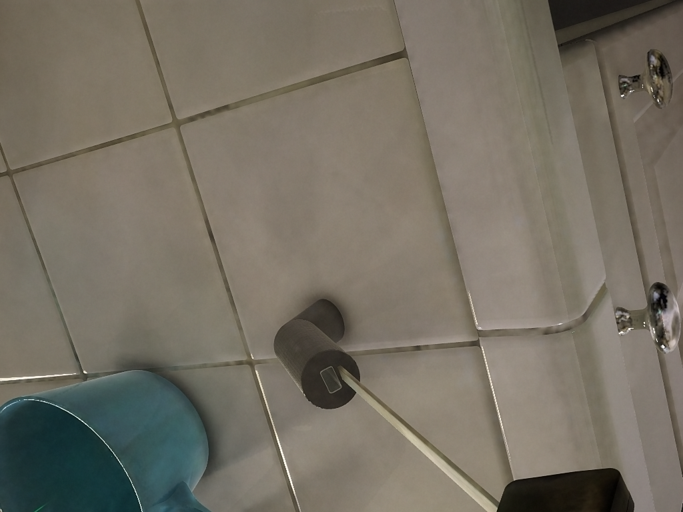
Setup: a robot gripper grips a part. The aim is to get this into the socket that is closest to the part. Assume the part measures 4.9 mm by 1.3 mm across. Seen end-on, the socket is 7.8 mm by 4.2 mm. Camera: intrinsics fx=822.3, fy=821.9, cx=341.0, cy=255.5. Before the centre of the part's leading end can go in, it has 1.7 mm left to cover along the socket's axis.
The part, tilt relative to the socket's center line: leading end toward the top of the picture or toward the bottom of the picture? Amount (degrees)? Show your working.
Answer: Leading end at [341, 372]
50 mm back along its center line: [395, 420]
If it were straight, that would be at [384, 414]
The difference has a component of 6.1 px toward the bottom of the picture
At about 3.65 px/mm, that's 6.1 / 3.65 = 1.7 mm
Its rear end leans asin(1.7 / 50) = 2° that way, so its leading end points toward the top of the picture
=> 2 degrees up
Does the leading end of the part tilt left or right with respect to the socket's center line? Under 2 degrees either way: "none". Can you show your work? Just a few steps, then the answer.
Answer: Leading end at [341, 372]
50 mm back along its center line: [395, 420]
If it were straight, that would be at [384, 414]
The difference has a component of 11.3 px right
At about 3.6 px/mm, that's 11.3 / 3.6 = 3.1 mm
Its rear end leans asin(3.1 / 50) = 4° that way, so its leading end points left
=> Left
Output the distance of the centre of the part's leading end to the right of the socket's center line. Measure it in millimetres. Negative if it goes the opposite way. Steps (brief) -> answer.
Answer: Leading end at [341, 372], socket at [331, 379]
Gap along the axis ≈ 1.7 mm
Pushed straight in, it lands at [340, 371]
Its miss has a component of 9.5 px right
Scale that way ≈ 2.98 px/mm
Offset = 9.5 / 2.98 = 3.2 mm
=> +3.2
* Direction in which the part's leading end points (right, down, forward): [-0.29, -0.12, 0.95]
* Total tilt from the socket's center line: 4 degrees
